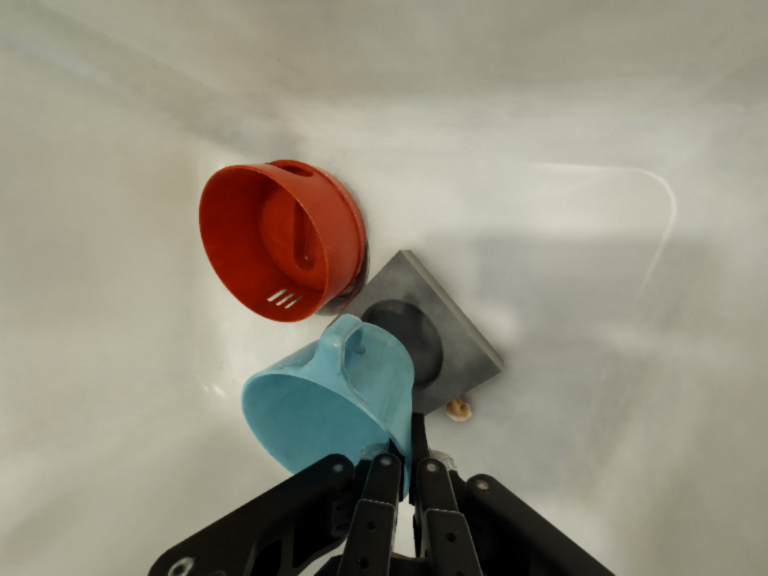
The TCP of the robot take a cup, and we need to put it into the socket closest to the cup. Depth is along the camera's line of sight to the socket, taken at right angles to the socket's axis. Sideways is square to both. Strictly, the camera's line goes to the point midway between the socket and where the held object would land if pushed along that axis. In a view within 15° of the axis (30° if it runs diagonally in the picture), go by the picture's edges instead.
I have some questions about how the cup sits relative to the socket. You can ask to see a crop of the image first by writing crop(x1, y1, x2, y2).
crop(240, 250, 490, 500)
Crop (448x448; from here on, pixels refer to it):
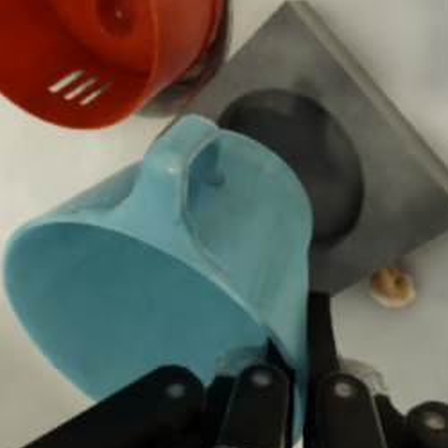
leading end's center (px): (230, 196)
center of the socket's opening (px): (278, 173)
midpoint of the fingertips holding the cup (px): (299, 317)
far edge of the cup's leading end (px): (184, 226)
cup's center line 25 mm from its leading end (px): (203, 243)
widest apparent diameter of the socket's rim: 178 px
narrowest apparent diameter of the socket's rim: 145 px
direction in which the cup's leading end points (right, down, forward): [0.35, -0.44, 0.83]
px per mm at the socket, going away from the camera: 2.0
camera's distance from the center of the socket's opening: 20.4 cm
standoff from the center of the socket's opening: 20.1 mm
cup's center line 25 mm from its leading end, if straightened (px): (192, 222)
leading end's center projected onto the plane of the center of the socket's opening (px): (255, 179)
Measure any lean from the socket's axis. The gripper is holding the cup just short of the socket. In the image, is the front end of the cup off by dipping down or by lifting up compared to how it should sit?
up
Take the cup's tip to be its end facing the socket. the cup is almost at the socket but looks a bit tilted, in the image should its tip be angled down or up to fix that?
its tip should be angled down.
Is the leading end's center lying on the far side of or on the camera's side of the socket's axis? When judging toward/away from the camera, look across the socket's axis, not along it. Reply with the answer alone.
far side
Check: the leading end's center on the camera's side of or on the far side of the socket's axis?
far side
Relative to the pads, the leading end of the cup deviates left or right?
right
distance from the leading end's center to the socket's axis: 12.1 mm
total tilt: 19.9°
